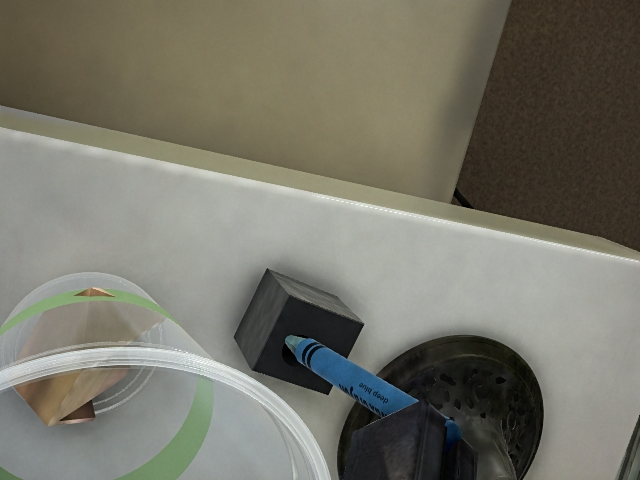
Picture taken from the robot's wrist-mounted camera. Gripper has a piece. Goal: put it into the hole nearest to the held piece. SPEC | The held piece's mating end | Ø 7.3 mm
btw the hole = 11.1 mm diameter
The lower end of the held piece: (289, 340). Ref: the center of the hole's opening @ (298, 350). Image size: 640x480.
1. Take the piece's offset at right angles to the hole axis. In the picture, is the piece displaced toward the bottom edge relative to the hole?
No
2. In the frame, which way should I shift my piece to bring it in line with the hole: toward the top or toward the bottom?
bottom
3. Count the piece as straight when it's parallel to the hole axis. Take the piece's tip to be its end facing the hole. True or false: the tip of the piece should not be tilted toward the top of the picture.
False
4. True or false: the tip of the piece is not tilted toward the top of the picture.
True
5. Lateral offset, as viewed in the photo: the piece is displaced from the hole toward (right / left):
Left
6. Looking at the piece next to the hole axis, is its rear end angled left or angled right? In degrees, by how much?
right, 8°
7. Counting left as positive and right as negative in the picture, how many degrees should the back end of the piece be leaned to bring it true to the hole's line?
8°
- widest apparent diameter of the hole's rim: 34 px
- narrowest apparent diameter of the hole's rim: 29 px
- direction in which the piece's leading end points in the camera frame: [-0.45, -0.13, 0.88]
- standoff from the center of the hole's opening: 8 mm
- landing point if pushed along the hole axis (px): (282, 330)
